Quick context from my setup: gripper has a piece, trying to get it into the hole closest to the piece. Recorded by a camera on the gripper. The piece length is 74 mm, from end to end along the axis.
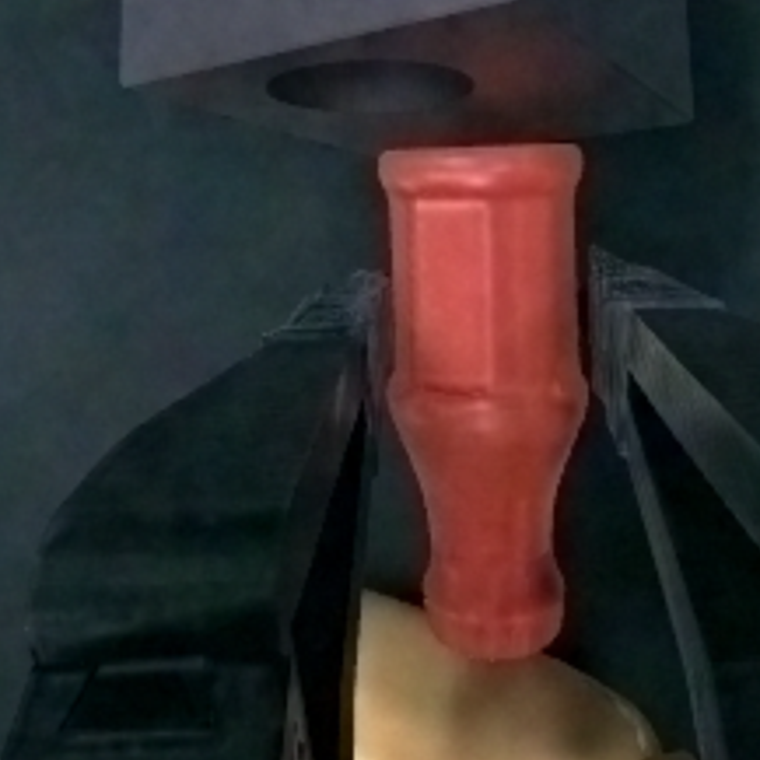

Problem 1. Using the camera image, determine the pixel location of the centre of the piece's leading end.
(479, 146)
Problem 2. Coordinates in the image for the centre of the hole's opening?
(370, 89)
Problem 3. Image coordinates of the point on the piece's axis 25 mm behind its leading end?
(484, 311)
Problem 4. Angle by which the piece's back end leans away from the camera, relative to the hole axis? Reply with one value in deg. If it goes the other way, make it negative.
+12
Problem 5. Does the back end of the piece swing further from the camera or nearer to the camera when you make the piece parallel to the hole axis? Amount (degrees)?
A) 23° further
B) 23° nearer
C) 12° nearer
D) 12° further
C
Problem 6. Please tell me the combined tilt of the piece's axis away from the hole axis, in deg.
12
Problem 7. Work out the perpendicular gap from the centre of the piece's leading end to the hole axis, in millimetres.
16.2
